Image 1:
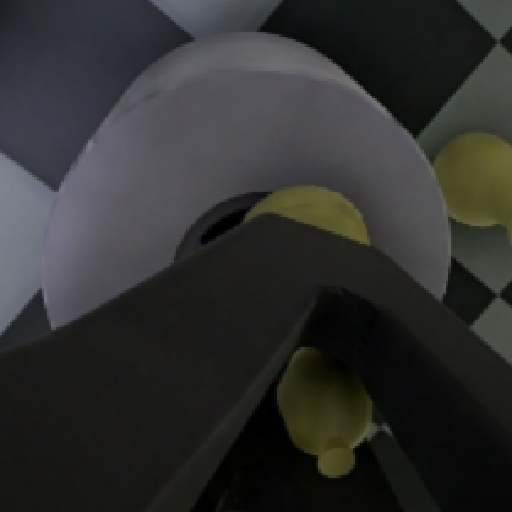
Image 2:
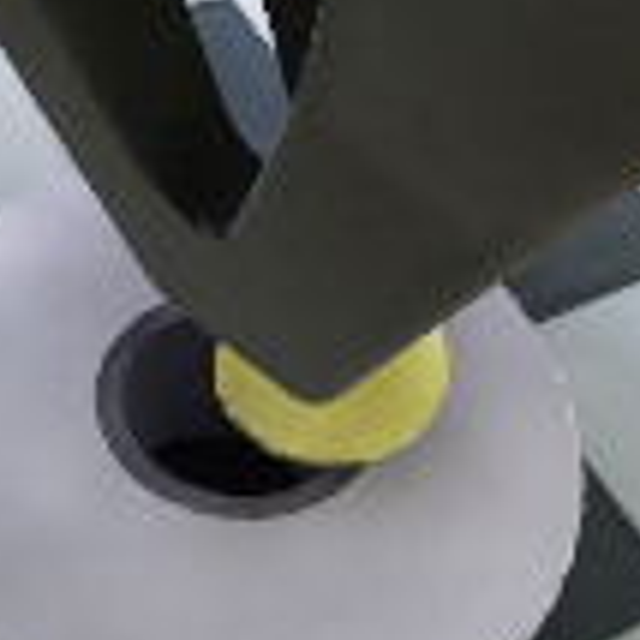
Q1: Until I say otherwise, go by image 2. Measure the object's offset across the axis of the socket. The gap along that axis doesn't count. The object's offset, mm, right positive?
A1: 5.8 mm

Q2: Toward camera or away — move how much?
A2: 3.1 mm toward the camera.

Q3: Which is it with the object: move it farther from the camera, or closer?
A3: Move it closer to the camera, 3.1 mm.

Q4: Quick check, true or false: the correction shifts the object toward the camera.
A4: True

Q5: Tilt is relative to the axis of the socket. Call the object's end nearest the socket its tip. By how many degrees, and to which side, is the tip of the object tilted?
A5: 4.5° to the right

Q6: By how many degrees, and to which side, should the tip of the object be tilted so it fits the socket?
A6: 4.5° to the left

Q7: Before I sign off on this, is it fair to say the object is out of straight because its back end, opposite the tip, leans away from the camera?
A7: No

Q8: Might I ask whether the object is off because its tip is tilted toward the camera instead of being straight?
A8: No

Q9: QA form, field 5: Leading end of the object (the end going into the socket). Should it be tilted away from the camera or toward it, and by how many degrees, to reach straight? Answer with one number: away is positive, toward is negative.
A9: -5.0°
